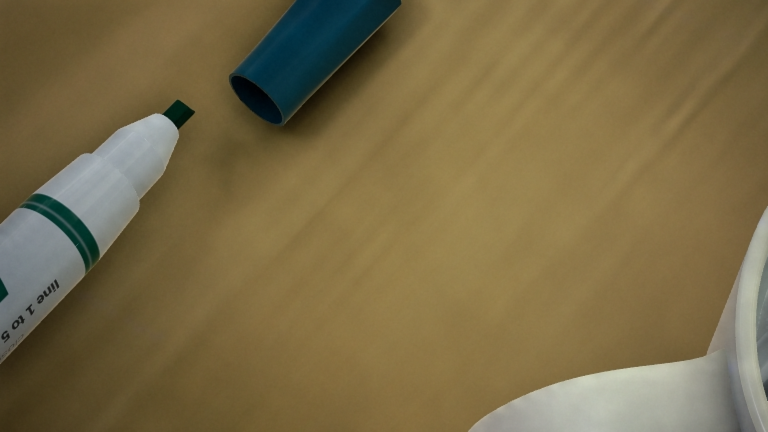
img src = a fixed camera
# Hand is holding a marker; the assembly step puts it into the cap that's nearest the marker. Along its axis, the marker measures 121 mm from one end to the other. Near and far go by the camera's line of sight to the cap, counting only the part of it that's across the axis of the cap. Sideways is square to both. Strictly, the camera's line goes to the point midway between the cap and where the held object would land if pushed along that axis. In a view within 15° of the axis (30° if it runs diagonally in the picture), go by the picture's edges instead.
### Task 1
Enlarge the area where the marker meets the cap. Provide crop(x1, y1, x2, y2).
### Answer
crop(20, 0, 340, 320)
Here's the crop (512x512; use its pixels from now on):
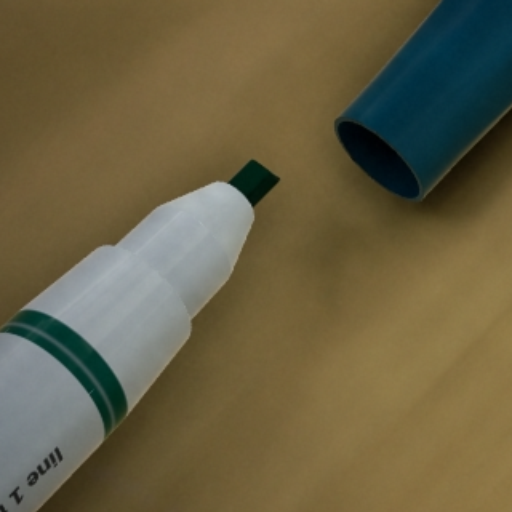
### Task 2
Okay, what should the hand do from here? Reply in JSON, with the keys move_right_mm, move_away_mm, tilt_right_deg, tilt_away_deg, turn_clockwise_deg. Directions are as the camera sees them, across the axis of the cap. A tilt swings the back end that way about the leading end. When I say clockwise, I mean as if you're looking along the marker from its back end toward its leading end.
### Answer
{"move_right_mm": 8.8, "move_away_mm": 4.9, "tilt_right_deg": 1, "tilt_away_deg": 9, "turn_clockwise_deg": 0}
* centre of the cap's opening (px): [378, 159]
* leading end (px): [272, 166]
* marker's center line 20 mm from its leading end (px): [166, 273]
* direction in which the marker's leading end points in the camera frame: [0.60, -0.65, 0.47]
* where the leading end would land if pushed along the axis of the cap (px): [334, 100]
